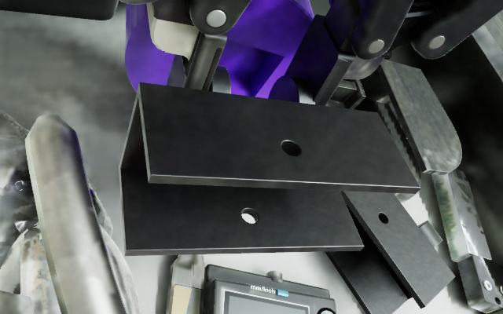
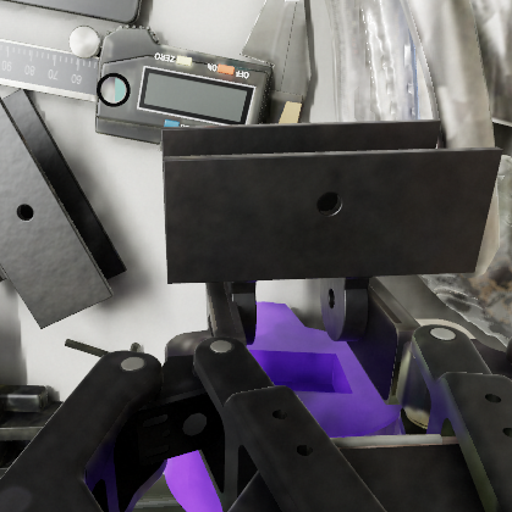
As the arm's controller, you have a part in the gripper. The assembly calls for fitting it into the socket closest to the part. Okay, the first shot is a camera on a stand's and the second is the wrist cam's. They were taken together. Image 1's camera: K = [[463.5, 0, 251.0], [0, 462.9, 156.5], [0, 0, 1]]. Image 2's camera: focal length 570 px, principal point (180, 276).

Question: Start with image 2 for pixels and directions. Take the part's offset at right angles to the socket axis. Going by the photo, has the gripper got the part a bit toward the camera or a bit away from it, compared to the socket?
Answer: A bit toward the camera, 8.4 mm.
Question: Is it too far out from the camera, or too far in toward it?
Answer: Too far in toward the camera, 8.4 mm.
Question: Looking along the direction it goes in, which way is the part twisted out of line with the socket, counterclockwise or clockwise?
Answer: It's twisted 6° counterclockwise out of line.
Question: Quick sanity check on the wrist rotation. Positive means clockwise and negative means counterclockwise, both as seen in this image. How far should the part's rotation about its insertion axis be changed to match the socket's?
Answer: 6°
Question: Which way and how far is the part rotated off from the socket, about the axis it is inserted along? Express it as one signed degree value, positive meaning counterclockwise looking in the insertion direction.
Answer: +6°
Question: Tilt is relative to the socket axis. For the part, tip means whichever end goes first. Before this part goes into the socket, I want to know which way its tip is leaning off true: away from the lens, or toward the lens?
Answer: Away from the lens
